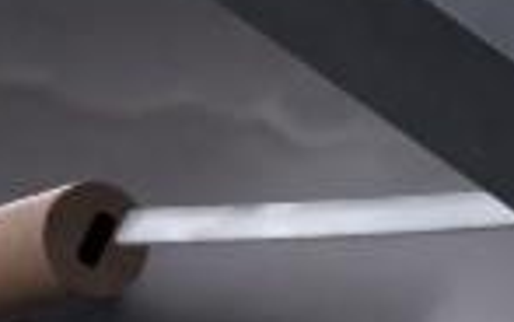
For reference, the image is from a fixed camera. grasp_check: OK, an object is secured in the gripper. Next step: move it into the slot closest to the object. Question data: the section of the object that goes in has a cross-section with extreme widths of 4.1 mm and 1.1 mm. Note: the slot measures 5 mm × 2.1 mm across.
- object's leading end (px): (126, 227)
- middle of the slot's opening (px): (96, 238)
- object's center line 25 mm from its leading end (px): (281, 214)
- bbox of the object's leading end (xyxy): [115, 209, 138, 246]
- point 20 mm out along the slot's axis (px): (195, 210)
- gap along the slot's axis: 3 mm
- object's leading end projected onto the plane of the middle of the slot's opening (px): (114, 231)
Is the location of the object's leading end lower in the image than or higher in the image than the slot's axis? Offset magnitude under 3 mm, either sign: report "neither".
neither
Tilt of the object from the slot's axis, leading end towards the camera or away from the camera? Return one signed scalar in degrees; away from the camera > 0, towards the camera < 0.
-5
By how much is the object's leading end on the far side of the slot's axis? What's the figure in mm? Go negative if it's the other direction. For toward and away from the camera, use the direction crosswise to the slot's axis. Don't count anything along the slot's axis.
2
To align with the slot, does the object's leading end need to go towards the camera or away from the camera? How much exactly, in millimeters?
2 mm towards
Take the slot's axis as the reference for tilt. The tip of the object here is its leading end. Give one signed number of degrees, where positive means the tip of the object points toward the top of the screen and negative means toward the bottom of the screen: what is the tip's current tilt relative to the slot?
6
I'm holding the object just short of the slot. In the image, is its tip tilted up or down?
Up
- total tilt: 7°
